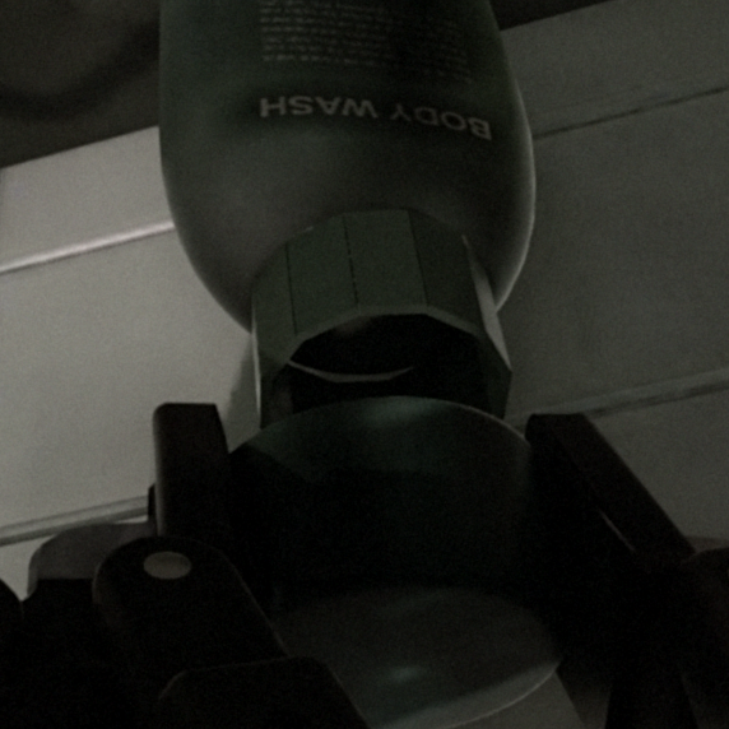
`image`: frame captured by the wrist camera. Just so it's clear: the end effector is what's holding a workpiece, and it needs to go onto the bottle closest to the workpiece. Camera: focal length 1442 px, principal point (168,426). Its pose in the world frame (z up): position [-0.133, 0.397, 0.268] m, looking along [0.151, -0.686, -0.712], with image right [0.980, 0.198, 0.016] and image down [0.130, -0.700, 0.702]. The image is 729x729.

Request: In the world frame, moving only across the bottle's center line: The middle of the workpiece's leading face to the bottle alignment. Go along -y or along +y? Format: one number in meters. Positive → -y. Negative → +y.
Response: 0.0076
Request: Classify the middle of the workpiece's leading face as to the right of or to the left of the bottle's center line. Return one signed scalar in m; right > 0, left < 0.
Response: -0.0031
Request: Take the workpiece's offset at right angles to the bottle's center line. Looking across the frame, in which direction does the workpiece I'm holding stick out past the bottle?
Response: To the left.
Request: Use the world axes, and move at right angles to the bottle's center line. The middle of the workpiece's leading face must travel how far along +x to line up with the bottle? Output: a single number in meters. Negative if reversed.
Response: 0.0067
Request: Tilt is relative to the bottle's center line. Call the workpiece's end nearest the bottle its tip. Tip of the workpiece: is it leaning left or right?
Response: Right.
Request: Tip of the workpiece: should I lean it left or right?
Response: Left.
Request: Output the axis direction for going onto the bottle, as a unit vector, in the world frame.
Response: [0.00, 0.00, -1.00]
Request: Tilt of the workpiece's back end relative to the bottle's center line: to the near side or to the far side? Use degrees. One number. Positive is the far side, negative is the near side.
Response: 6.6
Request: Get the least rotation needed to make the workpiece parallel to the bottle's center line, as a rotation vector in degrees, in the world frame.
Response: [-7, -1, 0]
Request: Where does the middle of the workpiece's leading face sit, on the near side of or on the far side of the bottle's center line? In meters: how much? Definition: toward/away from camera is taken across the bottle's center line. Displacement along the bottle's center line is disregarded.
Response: 0.0097 m to the near side
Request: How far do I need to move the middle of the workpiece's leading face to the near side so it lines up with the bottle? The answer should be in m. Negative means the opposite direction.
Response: -0.0097
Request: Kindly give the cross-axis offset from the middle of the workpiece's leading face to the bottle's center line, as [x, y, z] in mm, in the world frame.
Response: [6.7, -7.6, 0.0]
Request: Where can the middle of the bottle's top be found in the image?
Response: (383,400)
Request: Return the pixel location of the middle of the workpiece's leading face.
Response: (372,486)
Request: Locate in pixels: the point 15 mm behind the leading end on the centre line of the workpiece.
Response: (386,598)
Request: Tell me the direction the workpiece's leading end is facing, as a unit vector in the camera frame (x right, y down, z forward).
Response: [-0.02, -0.78, 0.62]
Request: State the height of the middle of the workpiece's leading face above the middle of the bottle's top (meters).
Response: 0.0233
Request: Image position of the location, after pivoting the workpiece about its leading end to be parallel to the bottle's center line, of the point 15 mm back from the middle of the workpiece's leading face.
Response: (388,589)
